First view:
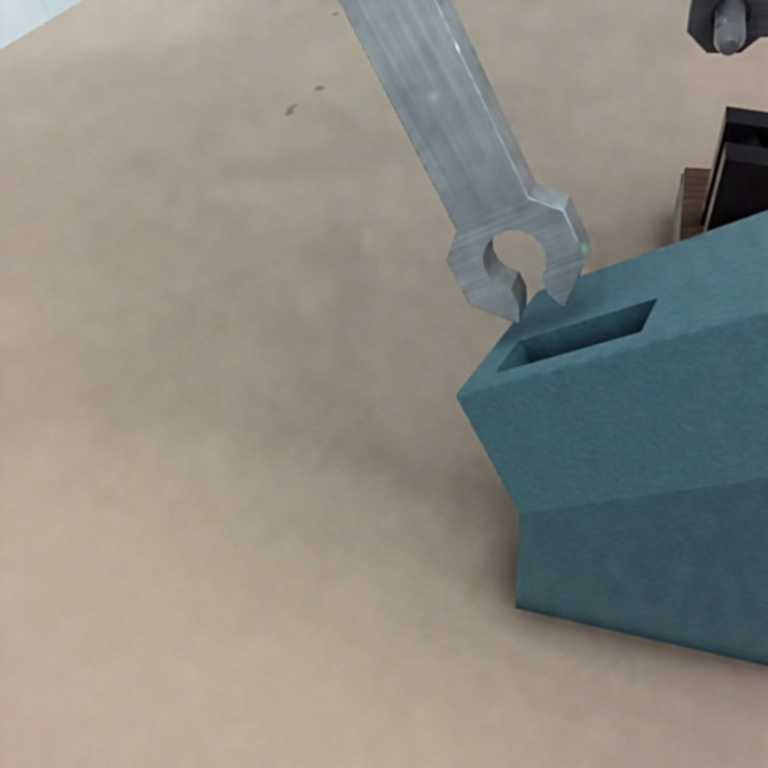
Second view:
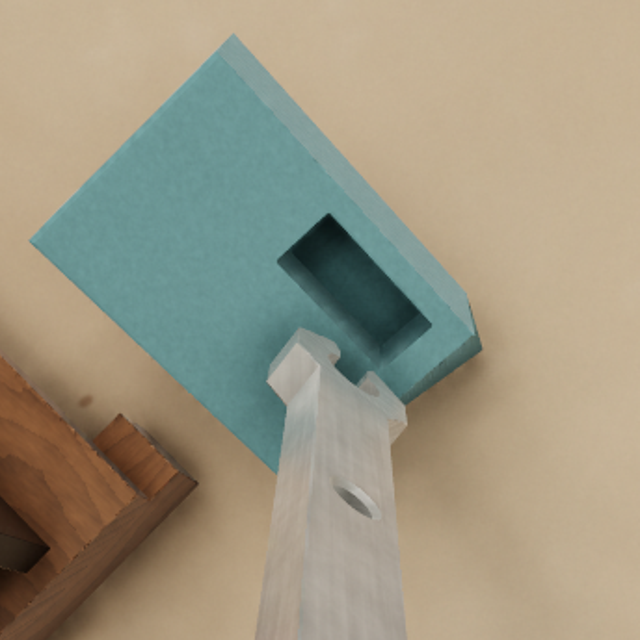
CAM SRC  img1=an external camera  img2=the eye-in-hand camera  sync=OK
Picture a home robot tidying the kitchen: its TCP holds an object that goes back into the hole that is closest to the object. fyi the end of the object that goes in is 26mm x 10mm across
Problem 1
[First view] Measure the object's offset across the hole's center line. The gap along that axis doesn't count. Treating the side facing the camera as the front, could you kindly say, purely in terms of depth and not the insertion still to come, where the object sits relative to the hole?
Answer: Behind it

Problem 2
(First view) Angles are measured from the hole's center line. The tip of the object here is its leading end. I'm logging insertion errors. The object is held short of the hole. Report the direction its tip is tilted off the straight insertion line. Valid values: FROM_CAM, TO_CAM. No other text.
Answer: FROM_CAM

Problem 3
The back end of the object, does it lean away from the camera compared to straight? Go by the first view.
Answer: No

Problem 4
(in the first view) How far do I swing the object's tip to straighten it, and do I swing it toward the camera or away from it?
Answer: 4°, toward the camera

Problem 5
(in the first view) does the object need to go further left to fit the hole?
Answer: no

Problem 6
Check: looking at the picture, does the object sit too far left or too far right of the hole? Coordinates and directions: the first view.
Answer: Too far left

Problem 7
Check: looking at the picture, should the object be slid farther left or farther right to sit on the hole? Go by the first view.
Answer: Farther right

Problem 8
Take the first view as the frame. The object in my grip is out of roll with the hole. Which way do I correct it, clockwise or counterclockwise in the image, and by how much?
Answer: Clockwise, by 9°.
